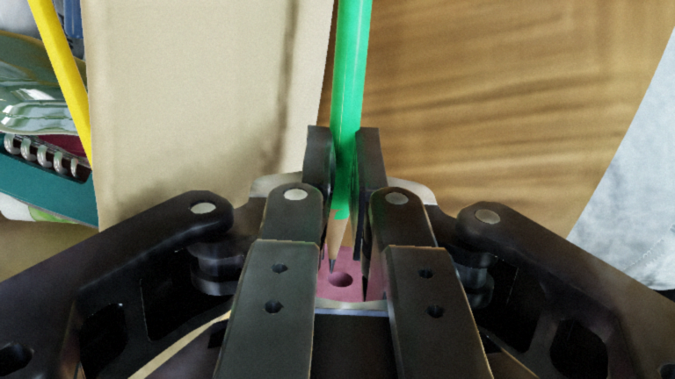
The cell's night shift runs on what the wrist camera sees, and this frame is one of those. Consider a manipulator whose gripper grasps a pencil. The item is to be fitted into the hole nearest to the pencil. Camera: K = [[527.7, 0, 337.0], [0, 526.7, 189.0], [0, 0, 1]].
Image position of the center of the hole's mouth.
(340, 279)
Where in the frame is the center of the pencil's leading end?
(331, 273)
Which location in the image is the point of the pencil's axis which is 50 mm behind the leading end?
(343, 124)
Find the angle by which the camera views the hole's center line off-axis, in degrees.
54°
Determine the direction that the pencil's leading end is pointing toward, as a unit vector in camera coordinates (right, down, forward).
[-0.08, 0.92, 0.40]
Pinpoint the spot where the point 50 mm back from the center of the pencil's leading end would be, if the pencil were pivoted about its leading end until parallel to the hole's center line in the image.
(342, 127)
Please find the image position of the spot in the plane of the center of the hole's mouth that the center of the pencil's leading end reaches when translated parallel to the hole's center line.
(330, 278)
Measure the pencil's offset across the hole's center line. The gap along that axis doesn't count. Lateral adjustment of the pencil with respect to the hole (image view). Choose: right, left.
Right
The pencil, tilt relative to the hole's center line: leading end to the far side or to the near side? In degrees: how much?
Near side, 4°
